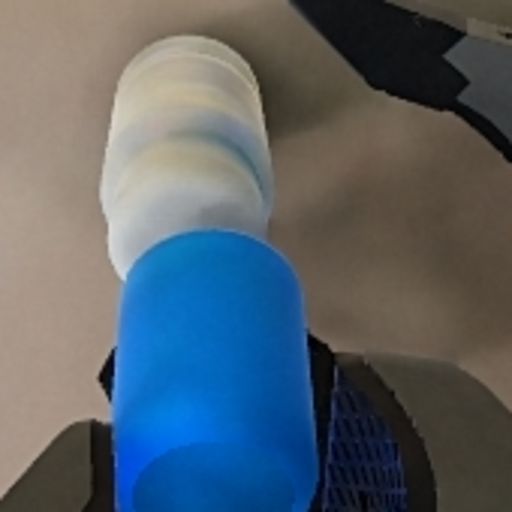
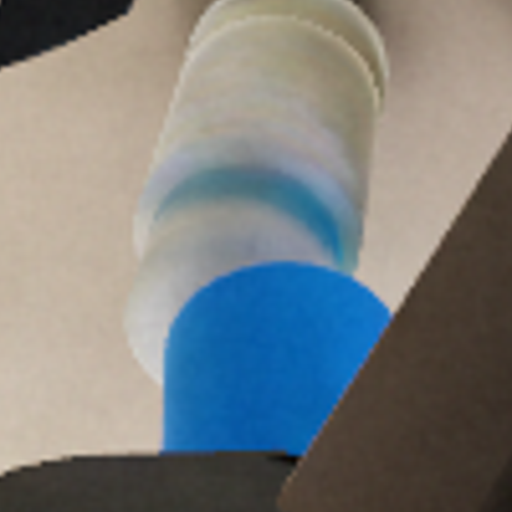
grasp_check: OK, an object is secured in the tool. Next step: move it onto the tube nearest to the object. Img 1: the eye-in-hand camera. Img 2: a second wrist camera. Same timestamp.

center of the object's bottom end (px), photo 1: [211, 303]
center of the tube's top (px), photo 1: [187, 244]
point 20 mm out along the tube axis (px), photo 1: [187, 316]
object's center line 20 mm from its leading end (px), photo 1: [212, 403]
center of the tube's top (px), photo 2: [224, 335]
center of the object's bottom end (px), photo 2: [283, 355]
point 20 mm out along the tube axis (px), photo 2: [195, 458]
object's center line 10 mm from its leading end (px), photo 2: [285, 420]
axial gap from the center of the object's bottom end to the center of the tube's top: 5 mm
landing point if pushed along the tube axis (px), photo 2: [288, 326]
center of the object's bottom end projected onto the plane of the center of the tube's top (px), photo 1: [210, 286]

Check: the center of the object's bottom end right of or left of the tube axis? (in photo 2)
right

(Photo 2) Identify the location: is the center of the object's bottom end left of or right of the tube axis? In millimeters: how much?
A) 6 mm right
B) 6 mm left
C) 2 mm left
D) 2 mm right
A

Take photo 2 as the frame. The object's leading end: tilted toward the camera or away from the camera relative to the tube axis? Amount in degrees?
1 degree toward

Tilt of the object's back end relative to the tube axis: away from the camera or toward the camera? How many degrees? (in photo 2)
1 degree away

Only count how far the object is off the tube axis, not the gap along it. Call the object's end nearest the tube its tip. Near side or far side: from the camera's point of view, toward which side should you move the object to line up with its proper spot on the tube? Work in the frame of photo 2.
Far side

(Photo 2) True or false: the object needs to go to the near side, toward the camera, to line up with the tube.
False

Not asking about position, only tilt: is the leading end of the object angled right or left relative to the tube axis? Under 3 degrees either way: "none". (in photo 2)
left

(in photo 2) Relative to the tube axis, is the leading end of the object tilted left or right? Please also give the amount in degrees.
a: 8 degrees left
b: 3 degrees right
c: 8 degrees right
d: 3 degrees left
a

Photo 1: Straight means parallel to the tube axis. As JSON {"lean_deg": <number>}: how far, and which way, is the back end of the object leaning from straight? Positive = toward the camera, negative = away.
{"lean_deg": -8}

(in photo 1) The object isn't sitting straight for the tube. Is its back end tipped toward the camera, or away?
Away
